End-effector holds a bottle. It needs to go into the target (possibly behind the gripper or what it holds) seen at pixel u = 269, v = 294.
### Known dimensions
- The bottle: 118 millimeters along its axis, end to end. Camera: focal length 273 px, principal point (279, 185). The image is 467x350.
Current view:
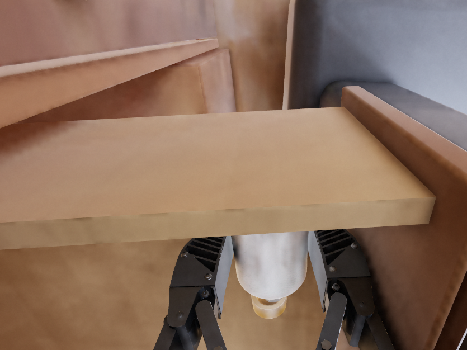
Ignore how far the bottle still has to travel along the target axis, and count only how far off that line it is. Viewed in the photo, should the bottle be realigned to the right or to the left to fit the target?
Left
